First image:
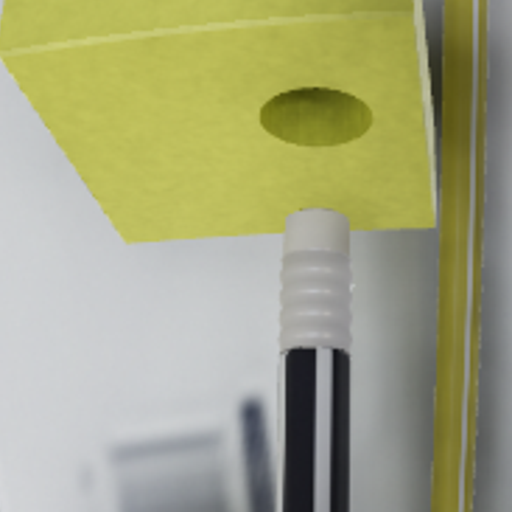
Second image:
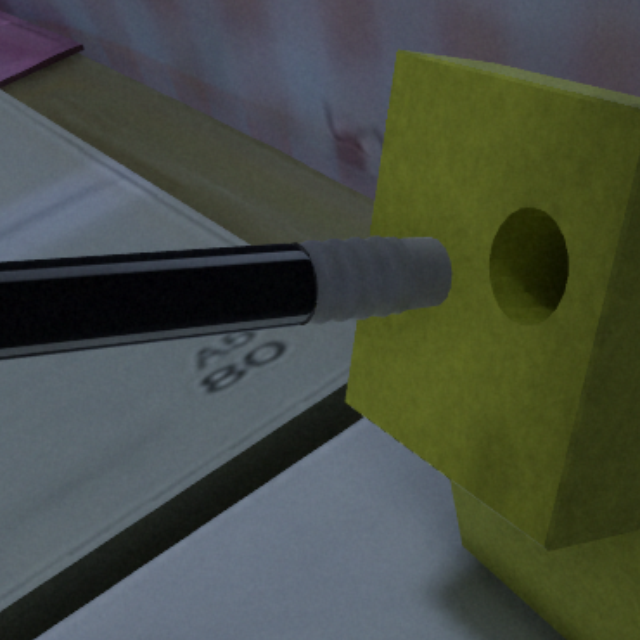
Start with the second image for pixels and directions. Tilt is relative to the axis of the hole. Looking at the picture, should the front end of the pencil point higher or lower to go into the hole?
lower
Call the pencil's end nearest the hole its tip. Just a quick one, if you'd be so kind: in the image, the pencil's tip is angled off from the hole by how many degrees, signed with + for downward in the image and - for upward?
-4°
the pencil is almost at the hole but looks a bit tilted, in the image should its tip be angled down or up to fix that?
its tip should be angled down.
